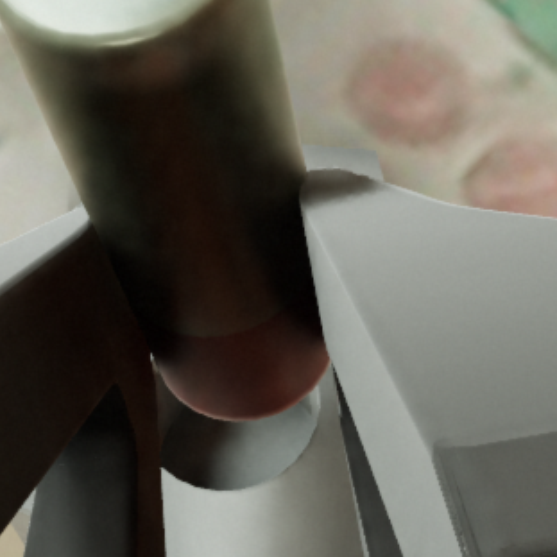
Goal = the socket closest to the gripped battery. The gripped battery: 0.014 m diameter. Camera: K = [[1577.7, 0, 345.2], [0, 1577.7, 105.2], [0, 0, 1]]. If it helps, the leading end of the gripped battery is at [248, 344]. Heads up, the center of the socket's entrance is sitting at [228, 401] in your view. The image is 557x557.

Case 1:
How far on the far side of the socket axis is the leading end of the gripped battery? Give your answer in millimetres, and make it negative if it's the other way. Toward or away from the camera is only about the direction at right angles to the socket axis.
-2

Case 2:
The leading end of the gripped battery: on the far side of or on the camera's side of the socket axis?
camera's side

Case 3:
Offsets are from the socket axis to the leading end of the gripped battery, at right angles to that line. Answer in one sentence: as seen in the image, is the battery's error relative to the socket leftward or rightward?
Its error is rightward.

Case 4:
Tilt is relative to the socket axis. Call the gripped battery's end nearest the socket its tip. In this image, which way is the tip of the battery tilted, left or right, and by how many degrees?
Right, 3 degrees

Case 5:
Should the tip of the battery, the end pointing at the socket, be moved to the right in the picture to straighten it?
No

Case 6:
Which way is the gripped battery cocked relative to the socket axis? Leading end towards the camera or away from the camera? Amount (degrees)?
towards, 1°

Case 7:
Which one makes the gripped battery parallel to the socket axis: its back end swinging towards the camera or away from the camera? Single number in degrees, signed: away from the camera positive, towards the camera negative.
-1

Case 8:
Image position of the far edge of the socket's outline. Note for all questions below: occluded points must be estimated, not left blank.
[212, 320]

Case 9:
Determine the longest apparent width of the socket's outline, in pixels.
184 px

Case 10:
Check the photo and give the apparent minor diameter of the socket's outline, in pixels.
169 px

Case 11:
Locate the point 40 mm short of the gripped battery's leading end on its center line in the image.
[150, 43]

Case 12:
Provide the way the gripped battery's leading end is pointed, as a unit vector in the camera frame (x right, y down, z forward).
[0.09, 0.54, 0.83]
